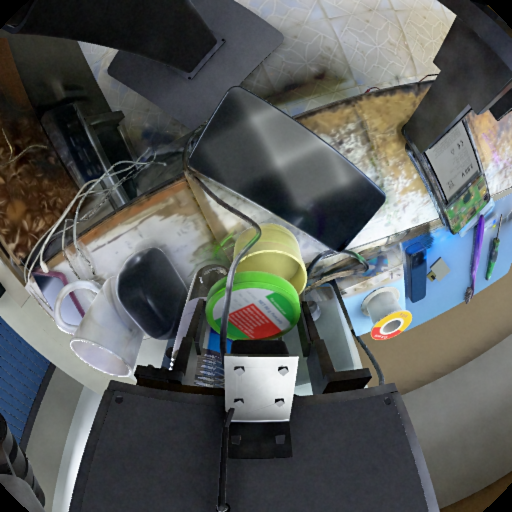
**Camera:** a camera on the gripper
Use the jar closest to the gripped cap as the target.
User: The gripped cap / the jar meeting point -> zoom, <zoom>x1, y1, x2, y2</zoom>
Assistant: <zoom>140, 200, 330, 390</zoom>
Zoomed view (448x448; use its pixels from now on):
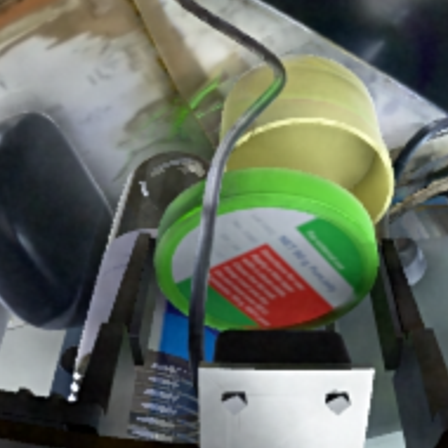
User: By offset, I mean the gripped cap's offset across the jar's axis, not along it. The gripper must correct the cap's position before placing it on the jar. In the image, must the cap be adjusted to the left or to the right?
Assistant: To the right
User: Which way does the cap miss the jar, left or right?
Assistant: left
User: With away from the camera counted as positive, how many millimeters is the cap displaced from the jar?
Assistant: 3 mm
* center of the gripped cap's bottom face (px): (265, 249)
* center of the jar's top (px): (303, 193)
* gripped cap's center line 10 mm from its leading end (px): (266, 272)
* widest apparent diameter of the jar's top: 183 px
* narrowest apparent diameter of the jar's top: 134 px
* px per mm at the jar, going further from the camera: 2.1
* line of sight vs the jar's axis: 43°
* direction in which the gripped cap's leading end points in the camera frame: [-0.01, -0.60, 0.80]
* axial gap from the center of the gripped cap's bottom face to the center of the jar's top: 23 mm
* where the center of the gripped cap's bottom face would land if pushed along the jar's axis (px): (266, 201)
